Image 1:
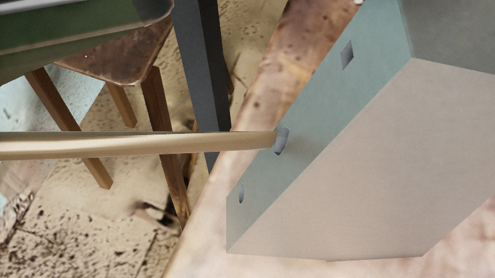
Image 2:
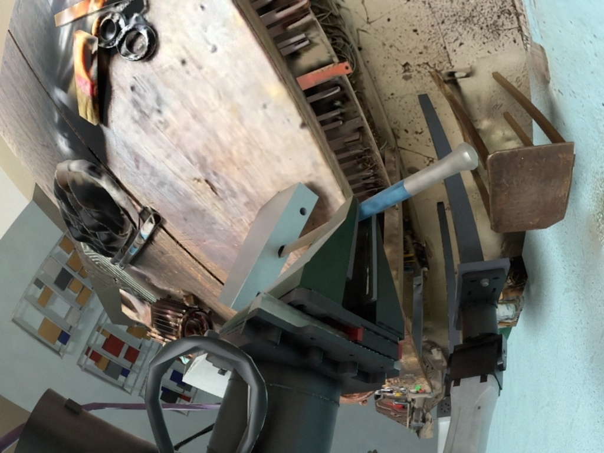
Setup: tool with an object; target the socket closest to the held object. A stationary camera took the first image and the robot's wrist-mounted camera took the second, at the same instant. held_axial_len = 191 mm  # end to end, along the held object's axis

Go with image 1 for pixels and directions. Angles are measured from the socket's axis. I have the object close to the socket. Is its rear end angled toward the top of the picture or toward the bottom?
Bottom
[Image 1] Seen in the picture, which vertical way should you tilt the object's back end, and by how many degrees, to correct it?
Up, 9°
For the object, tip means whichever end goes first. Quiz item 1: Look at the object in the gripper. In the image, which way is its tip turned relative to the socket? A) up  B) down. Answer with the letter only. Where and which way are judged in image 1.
A
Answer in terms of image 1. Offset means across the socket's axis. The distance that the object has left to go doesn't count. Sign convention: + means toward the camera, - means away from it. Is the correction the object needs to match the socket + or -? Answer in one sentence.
The correction is -.
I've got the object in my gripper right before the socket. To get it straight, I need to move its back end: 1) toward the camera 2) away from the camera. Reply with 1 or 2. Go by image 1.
1
